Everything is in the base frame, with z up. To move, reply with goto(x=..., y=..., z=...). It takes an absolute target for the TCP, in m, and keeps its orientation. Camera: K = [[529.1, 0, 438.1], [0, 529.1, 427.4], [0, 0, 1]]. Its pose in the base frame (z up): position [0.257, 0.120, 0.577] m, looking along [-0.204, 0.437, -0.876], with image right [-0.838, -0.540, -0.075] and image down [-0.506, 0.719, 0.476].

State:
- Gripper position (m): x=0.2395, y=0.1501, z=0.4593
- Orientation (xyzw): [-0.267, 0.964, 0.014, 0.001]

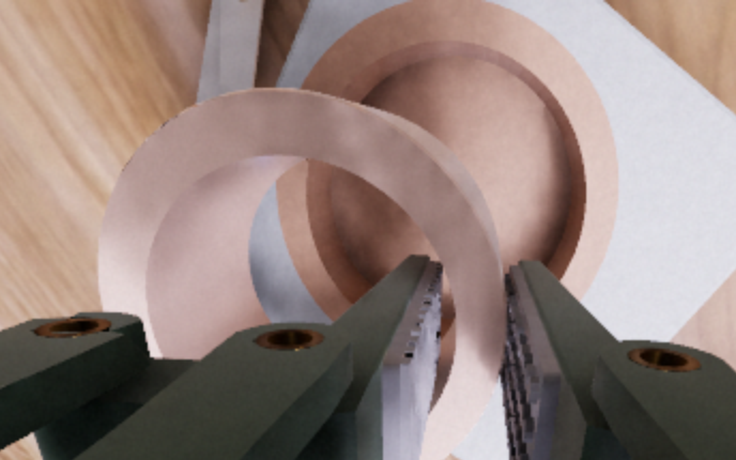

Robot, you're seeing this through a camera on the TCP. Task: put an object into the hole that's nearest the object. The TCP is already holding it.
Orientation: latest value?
[-0.267, 0.964, 0.014, 0.001]
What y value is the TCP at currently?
0.1501 m
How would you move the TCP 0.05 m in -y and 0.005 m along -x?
goto(x=0.2345, y=0.1001, z=0.4593)
